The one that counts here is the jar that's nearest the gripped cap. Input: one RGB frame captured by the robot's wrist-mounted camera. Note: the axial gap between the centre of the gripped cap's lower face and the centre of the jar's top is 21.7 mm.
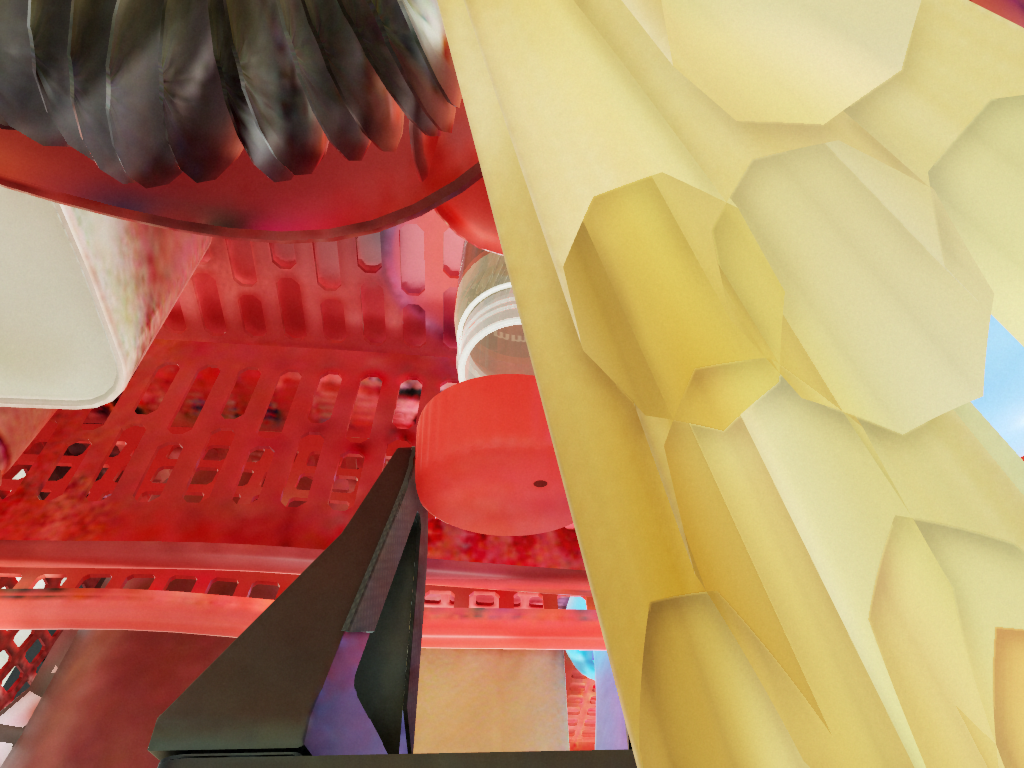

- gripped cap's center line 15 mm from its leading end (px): (510, 488)
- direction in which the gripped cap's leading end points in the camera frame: [0.00, -0.79, 0.62]
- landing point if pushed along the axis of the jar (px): (511, 375)
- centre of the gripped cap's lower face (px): (510, 431)
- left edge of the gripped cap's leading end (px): (417, 432)
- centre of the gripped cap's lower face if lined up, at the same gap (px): (525, 432)
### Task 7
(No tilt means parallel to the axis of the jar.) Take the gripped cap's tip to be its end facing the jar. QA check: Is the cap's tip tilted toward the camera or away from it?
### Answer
The tip is tilted 14° toward the camera.
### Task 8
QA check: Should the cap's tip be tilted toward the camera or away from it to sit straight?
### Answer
The tip should be tilted 14° away from the camera.
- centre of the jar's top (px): (524, 375)
